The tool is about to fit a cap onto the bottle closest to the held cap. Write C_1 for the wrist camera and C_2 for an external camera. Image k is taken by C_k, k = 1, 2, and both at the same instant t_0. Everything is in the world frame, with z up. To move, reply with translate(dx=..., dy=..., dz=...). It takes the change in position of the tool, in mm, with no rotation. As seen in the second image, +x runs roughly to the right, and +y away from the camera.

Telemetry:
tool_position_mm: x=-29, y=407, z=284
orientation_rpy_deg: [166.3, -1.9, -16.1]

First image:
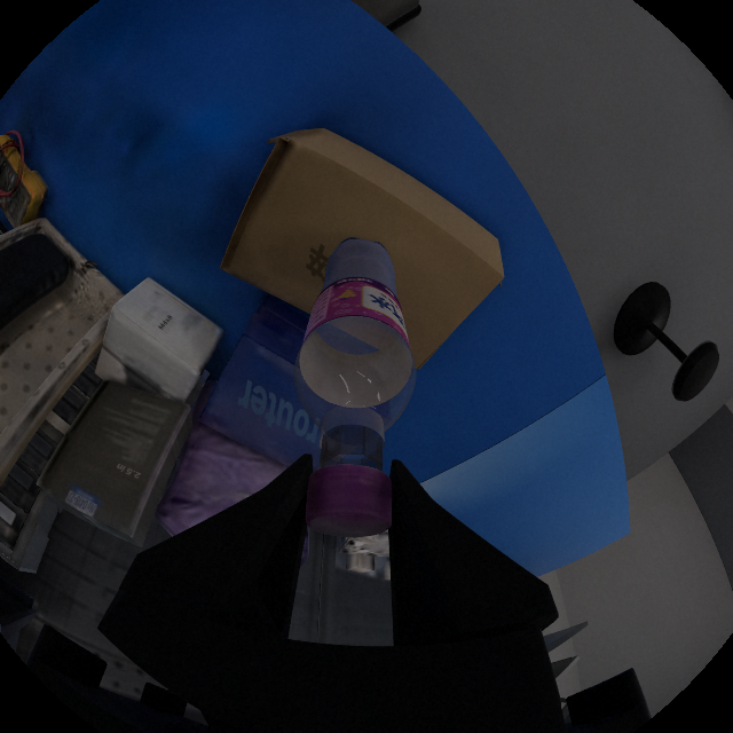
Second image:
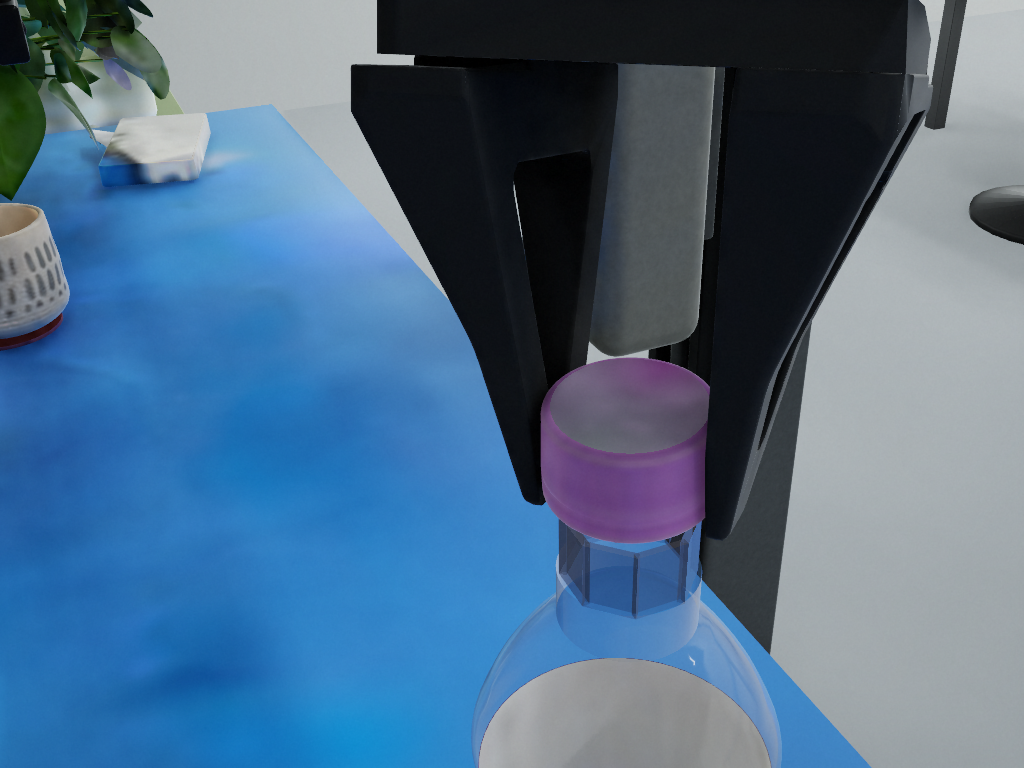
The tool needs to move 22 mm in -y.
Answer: translate(dx=0, dy=-22, dz=0)
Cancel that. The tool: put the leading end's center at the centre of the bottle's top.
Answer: translate(dx=0, dy=0, dz=-6)
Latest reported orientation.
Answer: [166.3, -1.9, -16.1]
